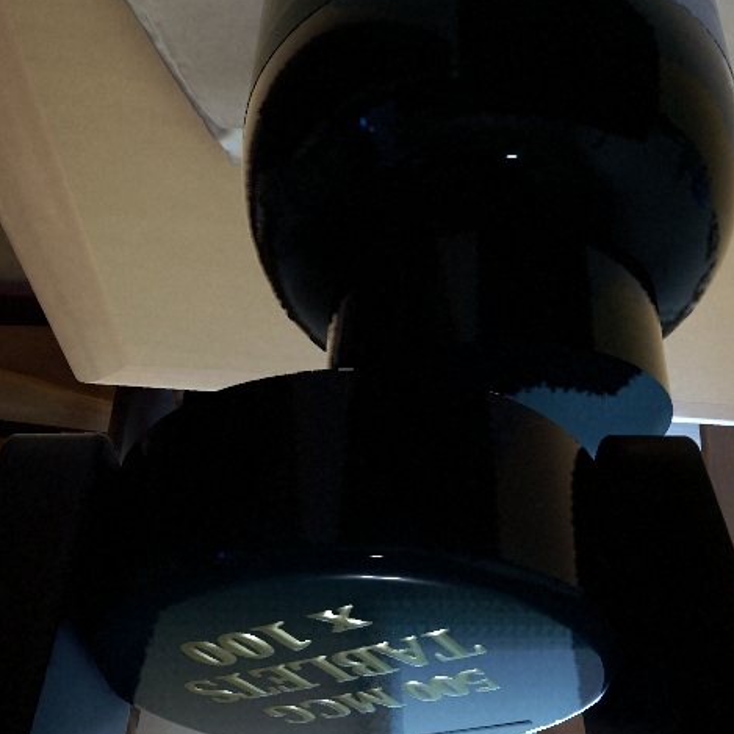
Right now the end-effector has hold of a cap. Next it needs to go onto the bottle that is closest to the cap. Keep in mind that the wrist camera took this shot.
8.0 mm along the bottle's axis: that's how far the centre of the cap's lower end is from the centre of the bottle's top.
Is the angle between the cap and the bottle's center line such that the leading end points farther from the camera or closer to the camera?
farther
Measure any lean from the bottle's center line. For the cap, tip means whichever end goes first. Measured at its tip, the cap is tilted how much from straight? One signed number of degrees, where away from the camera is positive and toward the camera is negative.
+10°
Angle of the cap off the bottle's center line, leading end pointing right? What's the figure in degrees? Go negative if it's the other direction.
-1
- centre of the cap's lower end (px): (363, 514)
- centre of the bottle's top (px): (494, 429)
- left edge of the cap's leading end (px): (128, 516)
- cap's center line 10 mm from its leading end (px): (358, 630)
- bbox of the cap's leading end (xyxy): [120, 363, 603, 611]
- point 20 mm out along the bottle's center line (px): (503, 666)
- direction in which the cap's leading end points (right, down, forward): [0.01, -0.77, 0.64]
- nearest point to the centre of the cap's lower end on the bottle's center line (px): (497, 516)
